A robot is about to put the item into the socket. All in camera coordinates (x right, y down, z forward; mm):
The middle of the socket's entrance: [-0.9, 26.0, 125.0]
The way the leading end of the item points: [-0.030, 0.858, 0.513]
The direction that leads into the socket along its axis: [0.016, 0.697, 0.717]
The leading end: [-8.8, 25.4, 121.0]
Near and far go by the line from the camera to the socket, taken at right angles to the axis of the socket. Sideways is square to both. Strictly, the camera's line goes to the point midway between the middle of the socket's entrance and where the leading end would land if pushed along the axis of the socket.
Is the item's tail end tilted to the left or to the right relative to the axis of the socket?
right
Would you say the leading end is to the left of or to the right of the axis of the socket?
left
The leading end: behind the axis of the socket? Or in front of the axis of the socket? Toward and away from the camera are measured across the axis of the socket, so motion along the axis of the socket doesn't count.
in front
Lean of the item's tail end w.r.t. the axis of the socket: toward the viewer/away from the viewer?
away
